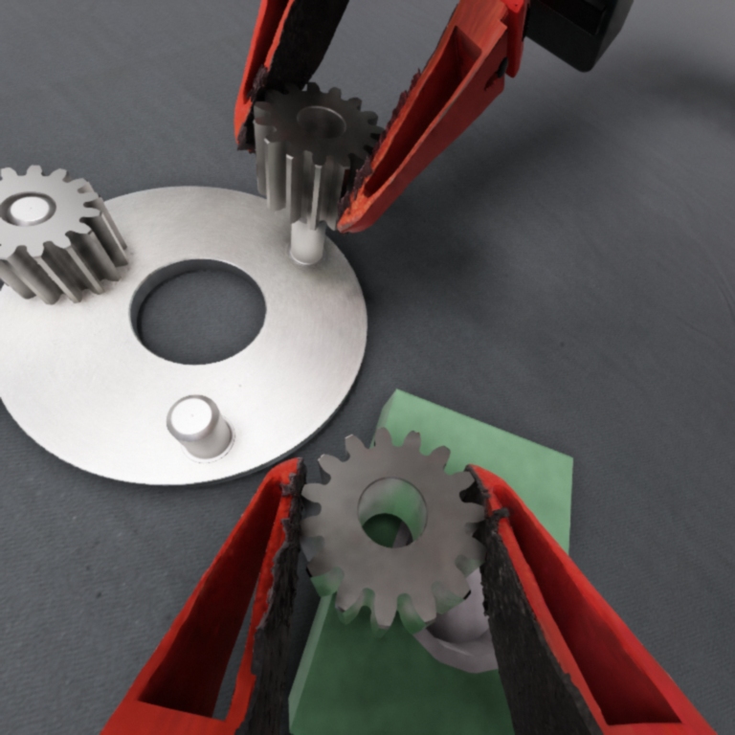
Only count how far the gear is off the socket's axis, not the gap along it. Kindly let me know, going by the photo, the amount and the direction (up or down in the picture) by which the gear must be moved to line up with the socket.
Down, 4.3 mm

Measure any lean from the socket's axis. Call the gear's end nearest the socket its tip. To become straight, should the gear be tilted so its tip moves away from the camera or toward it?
It should be tilted so its tip moves toward the camera.

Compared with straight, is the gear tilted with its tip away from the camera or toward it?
It's tilted with its tip away from the camera.

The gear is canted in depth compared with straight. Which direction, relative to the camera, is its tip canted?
Away from the camera

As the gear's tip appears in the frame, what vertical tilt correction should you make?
Tip tilted up

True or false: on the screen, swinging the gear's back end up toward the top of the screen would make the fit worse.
True

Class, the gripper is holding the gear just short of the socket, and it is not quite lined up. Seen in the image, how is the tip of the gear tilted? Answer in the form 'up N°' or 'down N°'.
down 13°

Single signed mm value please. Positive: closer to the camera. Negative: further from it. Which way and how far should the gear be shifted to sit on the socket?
-30.8

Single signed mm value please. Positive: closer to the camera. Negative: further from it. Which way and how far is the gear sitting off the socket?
30.8

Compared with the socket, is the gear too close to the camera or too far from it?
Too close
